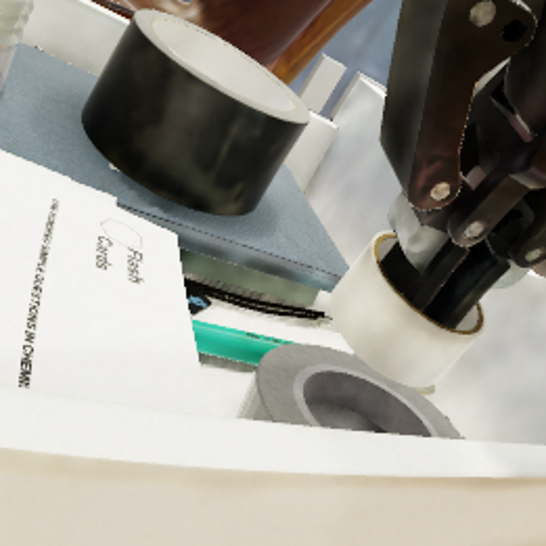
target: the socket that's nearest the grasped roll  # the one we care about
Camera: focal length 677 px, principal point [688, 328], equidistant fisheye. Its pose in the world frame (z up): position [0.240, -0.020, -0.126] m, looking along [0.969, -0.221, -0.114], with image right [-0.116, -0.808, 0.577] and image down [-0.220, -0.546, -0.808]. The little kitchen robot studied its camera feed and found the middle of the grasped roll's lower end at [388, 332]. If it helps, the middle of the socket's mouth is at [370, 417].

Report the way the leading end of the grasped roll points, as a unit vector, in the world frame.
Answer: [0.14, 0.17, -0.98]
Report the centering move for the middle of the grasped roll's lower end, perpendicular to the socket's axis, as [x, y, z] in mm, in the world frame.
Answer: [-5.5, -9.1, 0.0]
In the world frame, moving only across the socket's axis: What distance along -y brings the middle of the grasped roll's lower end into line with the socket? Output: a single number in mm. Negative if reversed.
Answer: +9
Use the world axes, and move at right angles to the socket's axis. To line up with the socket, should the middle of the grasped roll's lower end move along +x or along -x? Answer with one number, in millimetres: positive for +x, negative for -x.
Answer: -6
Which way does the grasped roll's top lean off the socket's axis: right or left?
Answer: Right
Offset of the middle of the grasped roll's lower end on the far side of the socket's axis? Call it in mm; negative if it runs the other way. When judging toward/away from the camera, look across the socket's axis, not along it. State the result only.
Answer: +7
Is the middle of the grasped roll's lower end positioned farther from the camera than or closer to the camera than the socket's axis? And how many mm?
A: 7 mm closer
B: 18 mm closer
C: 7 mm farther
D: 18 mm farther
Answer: C
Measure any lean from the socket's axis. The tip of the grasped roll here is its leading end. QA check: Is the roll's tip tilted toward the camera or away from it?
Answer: The tip is tilted 9° away from the camera.
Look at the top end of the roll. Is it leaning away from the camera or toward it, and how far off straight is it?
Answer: Toward the camera, 9 degrees
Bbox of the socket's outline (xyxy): [303, 370, 434, 468]
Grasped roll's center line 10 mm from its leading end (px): [405, 311]
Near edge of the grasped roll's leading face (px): [366, 364]
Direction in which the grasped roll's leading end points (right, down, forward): [-0.72, 0.66, 0.21]
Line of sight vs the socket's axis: 62°
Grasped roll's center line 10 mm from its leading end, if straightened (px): [402, 306]
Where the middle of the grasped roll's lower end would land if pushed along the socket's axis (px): [353, 396]
